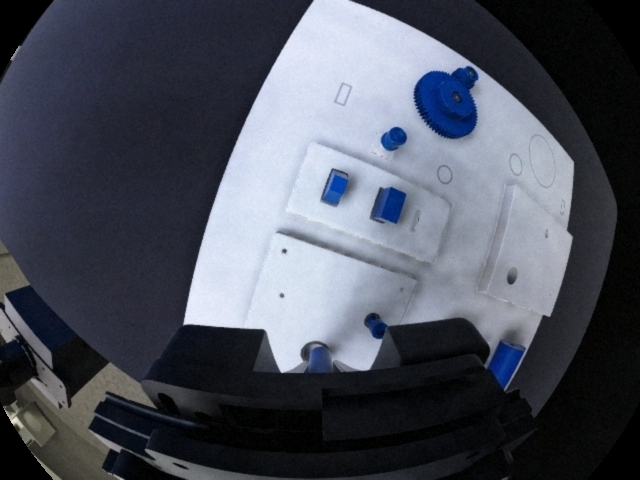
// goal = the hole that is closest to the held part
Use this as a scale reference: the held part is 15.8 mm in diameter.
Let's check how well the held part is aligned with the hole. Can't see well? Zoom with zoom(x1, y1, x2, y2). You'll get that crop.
zoom(260, 330, 360, 430)
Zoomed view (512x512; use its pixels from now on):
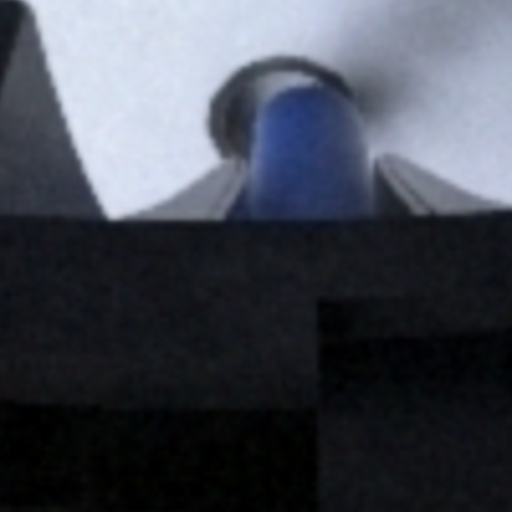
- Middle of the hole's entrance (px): (282, 121)
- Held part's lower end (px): (309, 133)
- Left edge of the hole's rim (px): (224, 132)
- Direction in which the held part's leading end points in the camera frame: [-0.02, 0.09, 1.00]
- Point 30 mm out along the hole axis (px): (306, 242)
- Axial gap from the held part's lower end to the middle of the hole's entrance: 0.003 m
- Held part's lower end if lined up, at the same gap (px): (284, 133)
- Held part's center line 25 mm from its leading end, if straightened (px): (333, 233)

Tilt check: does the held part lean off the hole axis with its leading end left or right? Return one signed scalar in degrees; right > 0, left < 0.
4

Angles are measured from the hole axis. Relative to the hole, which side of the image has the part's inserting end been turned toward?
Right

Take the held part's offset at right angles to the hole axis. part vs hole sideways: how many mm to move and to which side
4 mm, left

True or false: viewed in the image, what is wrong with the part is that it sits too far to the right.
True

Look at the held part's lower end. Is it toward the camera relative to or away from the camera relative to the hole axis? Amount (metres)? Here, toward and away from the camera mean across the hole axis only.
Away, 0.001 m

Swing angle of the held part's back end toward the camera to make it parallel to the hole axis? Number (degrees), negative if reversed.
-11

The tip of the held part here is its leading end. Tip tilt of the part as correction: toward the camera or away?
As correction, the tip should be tilted 11° toward the camera.
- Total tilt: 12 deg
